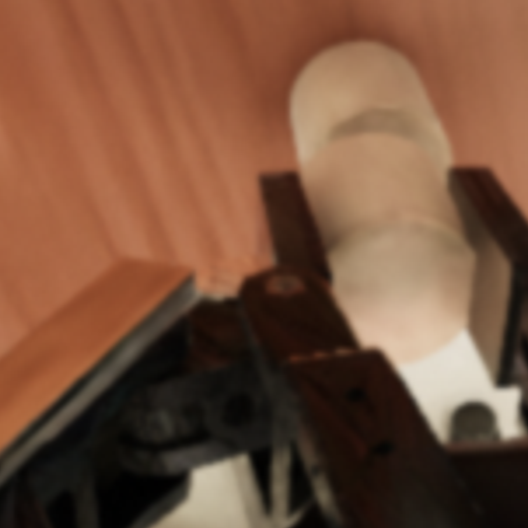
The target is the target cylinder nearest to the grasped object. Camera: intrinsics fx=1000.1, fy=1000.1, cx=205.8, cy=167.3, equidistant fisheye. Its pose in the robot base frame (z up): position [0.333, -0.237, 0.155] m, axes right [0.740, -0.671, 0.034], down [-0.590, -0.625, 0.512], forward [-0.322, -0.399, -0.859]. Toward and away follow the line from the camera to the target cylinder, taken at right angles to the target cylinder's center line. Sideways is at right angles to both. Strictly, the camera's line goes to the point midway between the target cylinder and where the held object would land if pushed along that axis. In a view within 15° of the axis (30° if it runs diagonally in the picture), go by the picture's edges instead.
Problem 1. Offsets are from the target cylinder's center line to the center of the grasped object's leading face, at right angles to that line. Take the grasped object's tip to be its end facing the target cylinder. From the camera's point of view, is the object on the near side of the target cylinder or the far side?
The near side.

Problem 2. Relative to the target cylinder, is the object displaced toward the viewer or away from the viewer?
Toward the viewer

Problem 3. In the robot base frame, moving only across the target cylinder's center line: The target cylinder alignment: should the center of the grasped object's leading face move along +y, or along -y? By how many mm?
-y, 3.2 mm

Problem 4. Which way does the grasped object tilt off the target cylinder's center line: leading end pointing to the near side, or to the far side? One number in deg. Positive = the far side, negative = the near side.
1.7

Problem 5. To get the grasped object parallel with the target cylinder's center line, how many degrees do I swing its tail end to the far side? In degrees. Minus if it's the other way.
1.7

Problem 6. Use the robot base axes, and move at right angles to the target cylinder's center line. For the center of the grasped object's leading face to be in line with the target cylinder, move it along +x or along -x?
+x

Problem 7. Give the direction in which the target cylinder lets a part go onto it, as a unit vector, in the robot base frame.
[0.00, 0.00, -1.00]

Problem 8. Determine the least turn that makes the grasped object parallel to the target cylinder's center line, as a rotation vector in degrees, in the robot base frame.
[1, -1, 0]

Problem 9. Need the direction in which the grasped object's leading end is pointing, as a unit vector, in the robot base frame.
[-0.02, -0.02, -1.00]
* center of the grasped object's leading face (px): (365, 202)
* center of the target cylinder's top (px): (379, 174)
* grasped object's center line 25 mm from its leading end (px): (392, 283)
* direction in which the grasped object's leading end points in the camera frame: [-0.04, -0.48, 0.87]
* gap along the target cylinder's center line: 10.0 mm
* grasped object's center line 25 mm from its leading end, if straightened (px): (391, 287)
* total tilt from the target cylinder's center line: 1.8°
